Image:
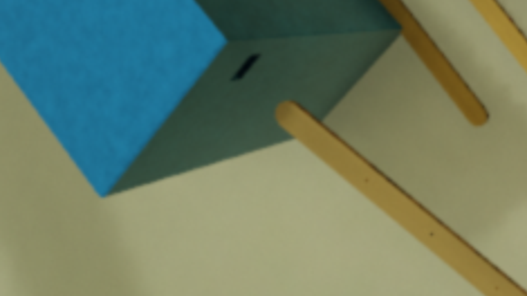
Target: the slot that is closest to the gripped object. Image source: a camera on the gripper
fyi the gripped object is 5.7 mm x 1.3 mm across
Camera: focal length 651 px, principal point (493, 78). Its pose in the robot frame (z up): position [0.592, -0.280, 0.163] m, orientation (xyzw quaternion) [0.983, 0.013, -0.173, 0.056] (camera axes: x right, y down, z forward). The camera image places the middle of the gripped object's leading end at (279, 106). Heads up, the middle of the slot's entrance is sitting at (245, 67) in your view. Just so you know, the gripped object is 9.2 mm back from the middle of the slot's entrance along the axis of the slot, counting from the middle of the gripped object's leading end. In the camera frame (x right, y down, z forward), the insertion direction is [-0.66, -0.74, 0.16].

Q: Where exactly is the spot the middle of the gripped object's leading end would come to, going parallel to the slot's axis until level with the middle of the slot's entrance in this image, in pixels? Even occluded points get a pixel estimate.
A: (252, 72)
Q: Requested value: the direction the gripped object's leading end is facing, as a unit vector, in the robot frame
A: [-0.80, 0.60, 0.11]
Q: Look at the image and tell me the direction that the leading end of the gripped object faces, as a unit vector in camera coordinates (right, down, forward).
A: [-0.78, -0.62, 0.10]
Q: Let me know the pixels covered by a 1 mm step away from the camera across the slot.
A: 2.0
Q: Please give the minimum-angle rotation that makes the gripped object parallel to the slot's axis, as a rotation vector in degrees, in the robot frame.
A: [-4, -4, -8]
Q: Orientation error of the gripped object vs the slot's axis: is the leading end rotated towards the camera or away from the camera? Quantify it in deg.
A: 0°
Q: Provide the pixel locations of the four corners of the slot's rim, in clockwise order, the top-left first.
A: (250, 55), (261, 54), (240, 79), (229, 80)
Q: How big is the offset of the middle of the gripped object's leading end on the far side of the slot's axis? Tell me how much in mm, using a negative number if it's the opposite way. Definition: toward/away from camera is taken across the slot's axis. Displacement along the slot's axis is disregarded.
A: 4
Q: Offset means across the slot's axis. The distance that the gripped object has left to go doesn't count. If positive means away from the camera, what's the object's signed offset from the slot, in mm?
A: +4 mm
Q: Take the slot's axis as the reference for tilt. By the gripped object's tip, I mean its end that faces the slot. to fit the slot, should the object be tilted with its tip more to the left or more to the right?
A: right
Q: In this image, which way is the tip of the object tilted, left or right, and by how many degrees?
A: Left, 10 degrees
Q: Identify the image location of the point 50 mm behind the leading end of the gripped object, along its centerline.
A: (469, 263)
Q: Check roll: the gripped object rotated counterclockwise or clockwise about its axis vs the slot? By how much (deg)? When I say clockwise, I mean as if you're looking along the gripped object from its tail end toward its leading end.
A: Can't tell exactly from this view: somewhere between 17° clockwise and 19° counterclockwise. A closer look or another angle would help.
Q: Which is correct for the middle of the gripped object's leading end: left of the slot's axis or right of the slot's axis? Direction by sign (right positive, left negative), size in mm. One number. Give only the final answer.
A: 0
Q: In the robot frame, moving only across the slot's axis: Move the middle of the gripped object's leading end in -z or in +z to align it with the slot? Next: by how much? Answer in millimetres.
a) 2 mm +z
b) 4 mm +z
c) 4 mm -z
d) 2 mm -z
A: b
